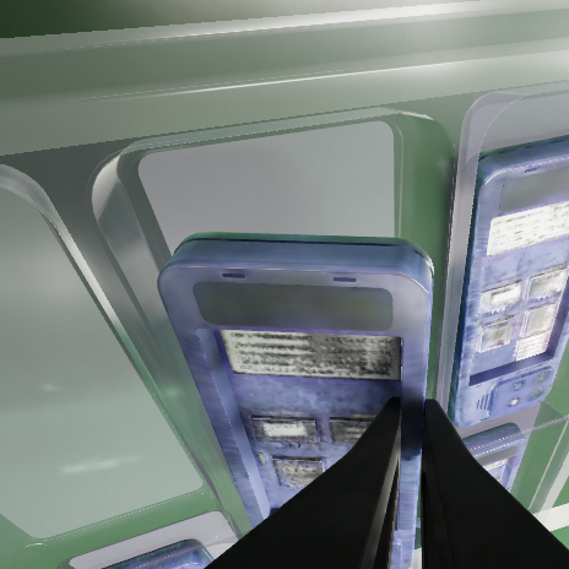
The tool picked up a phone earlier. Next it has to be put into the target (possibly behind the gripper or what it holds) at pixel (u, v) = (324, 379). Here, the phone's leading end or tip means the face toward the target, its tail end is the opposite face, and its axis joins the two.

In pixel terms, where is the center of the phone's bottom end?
(340,431)

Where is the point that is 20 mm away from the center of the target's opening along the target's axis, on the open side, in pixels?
(341,425)

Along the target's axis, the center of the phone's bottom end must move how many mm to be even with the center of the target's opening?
22.5 mm

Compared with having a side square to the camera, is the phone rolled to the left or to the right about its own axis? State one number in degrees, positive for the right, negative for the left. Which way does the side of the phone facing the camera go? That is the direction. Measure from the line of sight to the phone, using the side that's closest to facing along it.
-11

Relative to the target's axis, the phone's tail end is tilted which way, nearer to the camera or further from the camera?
nearer

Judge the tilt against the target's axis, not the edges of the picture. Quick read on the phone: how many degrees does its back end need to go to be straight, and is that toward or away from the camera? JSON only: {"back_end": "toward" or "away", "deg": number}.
{"back_end": "away", "deg": 7}

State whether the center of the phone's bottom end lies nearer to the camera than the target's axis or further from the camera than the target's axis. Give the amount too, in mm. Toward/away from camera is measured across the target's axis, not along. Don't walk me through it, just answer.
nearer, 1.0 mm

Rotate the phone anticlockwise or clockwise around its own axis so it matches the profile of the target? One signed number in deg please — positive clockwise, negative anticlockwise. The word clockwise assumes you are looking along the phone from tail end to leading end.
-1

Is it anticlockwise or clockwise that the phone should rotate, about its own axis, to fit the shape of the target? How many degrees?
anticlockwise, 1°

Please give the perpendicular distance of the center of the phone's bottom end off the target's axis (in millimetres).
1.3 mm
